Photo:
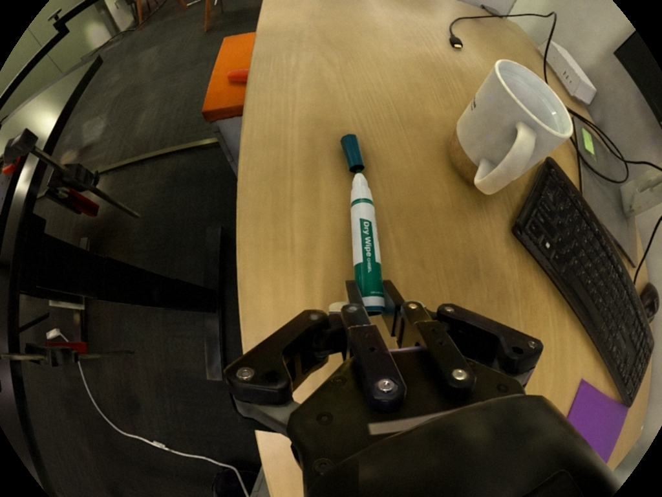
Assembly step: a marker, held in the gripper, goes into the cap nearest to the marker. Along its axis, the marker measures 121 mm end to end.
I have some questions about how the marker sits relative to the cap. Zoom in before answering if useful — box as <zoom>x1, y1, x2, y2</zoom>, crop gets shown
<zoom>290, 130, 390, 230</zoom>
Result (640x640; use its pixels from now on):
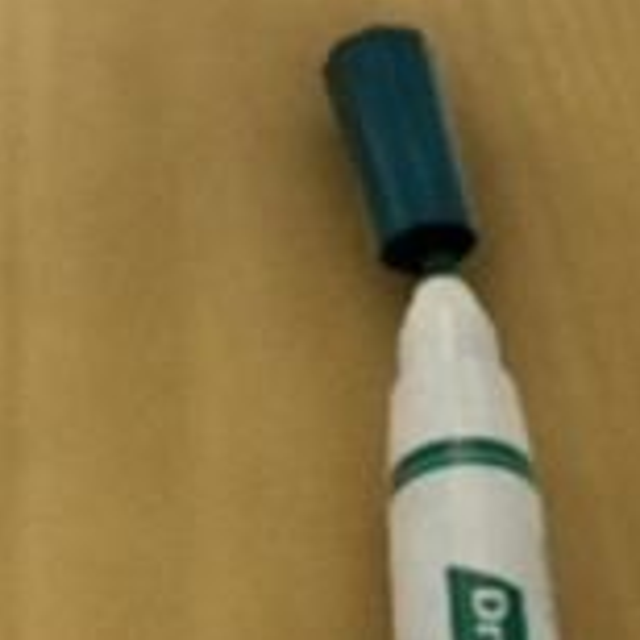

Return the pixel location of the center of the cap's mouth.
[428, 248]

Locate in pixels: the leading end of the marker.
[437, 256]

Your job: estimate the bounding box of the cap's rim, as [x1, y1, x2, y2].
[382, 222, 473, 272]

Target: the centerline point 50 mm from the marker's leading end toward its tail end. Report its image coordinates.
[468, 571]

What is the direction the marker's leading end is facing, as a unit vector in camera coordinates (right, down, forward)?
[-0.01, -0.90, 0.45]

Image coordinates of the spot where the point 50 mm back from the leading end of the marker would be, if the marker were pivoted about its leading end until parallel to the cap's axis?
[524, 603]

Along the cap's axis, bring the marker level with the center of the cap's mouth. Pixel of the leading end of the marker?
[425, 211]

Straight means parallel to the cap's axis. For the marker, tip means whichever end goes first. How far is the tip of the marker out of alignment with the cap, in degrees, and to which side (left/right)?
6 degrees, right

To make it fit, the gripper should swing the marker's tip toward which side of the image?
Left

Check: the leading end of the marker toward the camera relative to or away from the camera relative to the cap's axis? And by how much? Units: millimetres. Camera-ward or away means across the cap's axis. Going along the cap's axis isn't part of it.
Toward, 9.8 mm

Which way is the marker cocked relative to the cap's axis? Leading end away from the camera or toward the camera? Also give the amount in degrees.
Away, 13°

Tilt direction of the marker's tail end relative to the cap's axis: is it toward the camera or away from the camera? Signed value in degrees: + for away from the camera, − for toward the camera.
-13

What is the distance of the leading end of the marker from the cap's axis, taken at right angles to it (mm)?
9.8 mm
